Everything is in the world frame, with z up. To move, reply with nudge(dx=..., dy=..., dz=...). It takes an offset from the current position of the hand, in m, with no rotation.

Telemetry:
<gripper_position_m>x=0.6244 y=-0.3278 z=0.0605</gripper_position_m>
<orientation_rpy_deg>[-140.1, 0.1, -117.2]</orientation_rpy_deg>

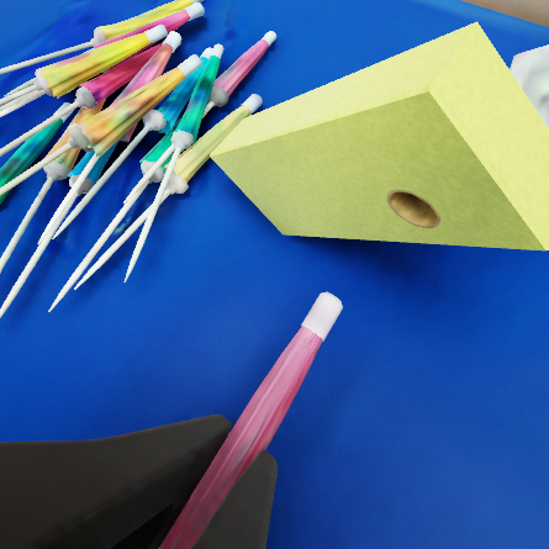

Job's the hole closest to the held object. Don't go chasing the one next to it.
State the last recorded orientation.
[-140.1, 0.1, -117.2]
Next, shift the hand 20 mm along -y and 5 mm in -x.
nudge(dx=-0.0050, dy=-0.0200, dz=0.0000)
